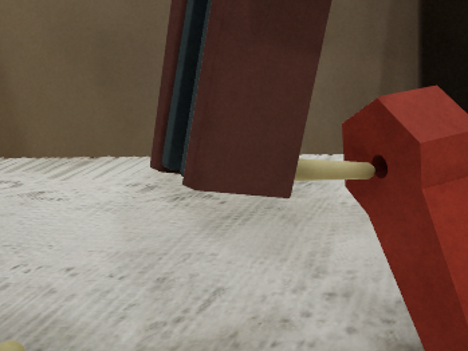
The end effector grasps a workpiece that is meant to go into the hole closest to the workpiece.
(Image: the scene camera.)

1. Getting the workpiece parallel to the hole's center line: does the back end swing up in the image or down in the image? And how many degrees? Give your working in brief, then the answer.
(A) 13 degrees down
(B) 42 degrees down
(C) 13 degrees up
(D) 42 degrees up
Leading end at [371, 170]
10 mm back along its center line: [330, 170]
If it were straight, that would be at [333, 180]
The difference has a component of 10.7 px up in the image
At about 4.87 px/mm, that's 10.7 / 4.87 = 2.2 mm
Its back end leans asin(2.2 / 10) = 13° that way, so its leading end points down in the image
Answer: A
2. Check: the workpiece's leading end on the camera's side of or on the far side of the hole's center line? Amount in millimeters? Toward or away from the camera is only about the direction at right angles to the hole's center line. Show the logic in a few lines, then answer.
Leading end at [371, 170], hole at [379, 166]
Gap along the axis ≈ 0.8 mm
Pushed straight in, it lands at [374, 170]
Its miss has a component of 5.5 px away from the camera
Scale that way ≈ 2.85 px/mm
Offset = 5.5 / 2.85 = 1.9 mm
Answer: far side, 1.9 mm
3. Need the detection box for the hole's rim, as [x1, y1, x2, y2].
[372, 154, 387, 178]
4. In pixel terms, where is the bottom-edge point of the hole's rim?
[382, 178]
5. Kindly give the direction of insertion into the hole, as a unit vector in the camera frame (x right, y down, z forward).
[0.87, -0.17, 0.47]
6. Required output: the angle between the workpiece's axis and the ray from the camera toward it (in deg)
57 degrees
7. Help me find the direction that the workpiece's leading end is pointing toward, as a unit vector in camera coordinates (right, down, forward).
[0.91, 0.04, 0.41]
